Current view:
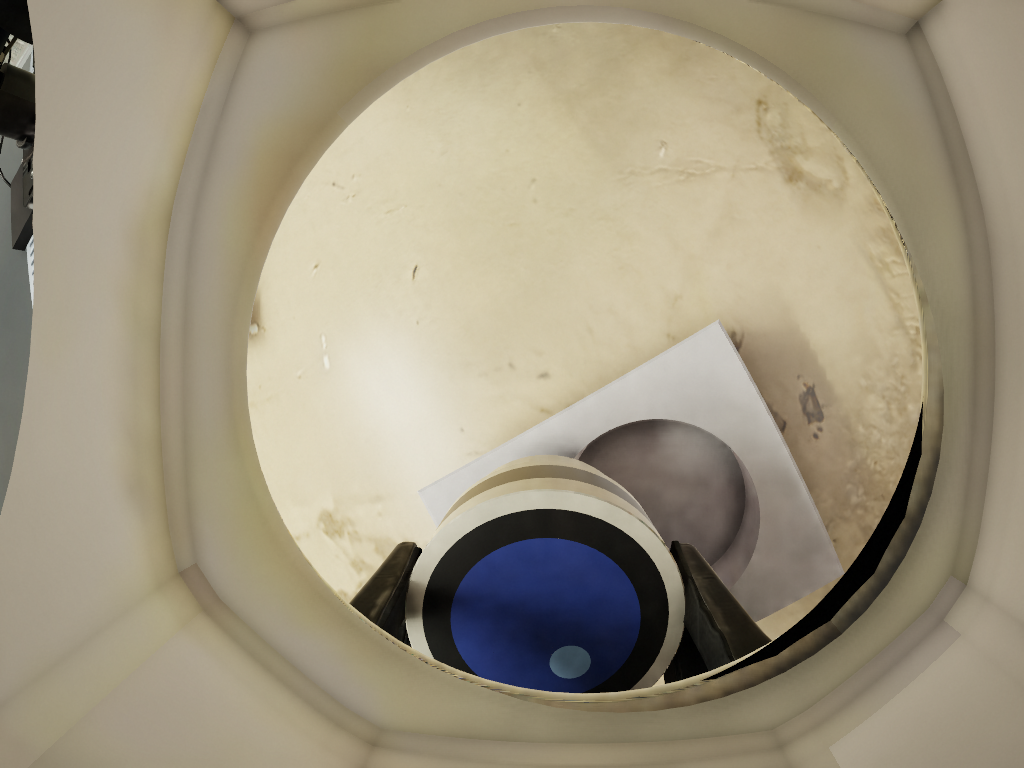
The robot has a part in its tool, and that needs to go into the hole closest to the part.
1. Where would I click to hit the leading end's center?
(545, 542)

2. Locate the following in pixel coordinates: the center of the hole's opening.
(655, 525)

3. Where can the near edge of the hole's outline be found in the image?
(694, 425)

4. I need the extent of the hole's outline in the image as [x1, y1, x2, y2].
[551, 419, 760, 620]

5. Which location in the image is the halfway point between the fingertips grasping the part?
(546, 569)

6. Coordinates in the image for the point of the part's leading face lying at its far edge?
(516, 616)

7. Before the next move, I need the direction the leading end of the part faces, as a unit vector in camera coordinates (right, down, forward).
[0.06, -0.05, 1.00]

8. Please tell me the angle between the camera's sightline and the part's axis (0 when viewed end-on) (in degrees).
20°

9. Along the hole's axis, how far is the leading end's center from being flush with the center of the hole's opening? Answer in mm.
10.3 mm

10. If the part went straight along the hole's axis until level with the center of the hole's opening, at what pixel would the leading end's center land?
(553, 531)

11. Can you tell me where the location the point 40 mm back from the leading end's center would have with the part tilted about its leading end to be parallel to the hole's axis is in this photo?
(501, 601)

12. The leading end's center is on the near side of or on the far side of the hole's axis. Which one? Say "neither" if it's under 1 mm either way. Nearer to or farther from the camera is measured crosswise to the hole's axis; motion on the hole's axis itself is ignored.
Far side

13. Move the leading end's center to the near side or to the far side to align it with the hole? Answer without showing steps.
Near side

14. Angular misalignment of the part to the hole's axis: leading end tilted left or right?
Left

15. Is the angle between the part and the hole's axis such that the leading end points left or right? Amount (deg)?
Left, 13°
